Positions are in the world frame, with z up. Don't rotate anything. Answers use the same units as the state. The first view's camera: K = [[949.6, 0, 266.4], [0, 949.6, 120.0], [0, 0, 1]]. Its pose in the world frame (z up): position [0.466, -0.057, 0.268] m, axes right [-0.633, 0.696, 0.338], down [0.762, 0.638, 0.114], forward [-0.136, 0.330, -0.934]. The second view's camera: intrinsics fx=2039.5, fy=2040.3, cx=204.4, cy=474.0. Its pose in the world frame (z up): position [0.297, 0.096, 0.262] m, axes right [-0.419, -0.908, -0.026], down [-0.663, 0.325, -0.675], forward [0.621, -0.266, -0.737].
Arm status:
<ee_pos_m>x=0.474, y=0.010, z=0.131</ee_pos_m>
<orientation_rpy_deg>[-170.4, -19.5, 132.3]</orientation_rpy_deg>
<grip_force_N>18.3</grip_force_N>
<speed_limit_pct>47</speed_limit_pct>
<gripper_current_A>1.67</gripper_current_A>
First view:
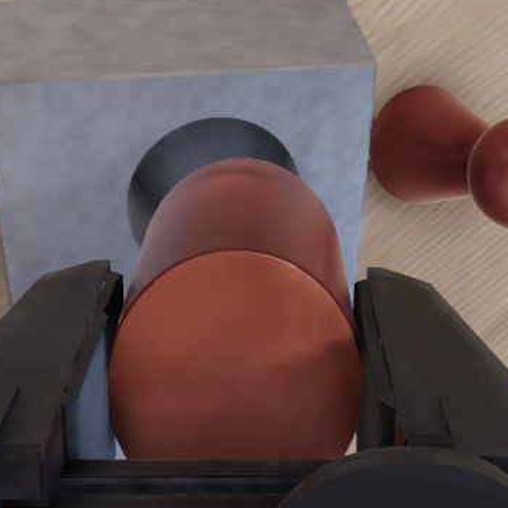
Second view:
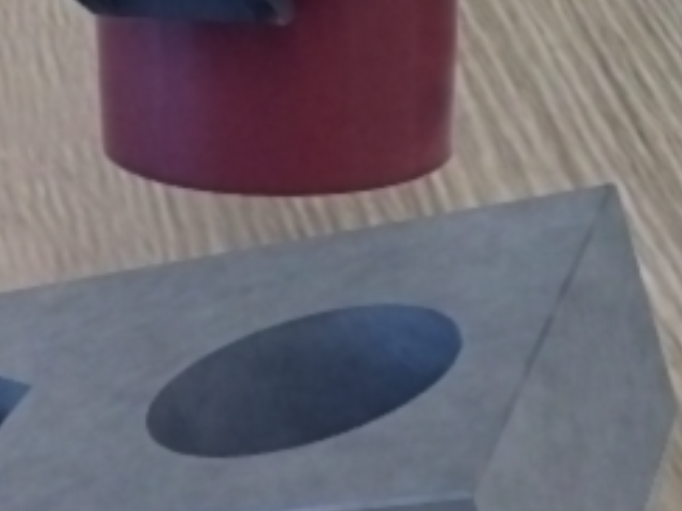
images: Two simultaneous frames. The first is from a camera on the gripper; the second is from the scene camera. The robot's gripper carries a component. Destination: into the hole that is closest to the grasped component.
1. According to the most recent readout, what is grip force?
18.3 N
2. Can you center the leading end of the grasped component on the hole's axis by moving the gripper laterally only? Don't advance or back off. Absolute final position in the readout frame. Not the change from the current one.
x=0.480, y=0.015, z=0.127
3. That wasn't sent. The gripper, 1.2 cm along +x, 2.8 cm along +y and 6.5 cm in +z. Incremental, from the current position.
x=0.012, y=0.028, z=0.065
